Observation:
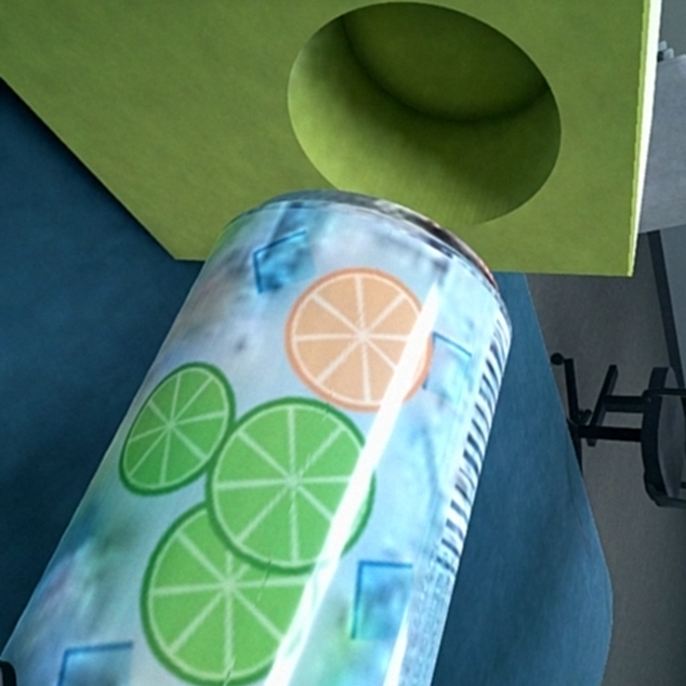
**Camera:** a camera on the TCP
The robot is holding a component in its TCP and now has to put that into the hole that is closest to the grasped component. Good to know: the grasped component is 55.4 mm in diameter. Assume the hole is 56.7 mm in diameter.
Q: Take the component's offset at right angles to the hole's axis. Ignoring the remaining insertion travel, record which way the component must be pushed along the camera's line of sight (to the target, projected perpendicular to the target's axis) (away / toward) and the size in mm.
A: Toward, 3 mm
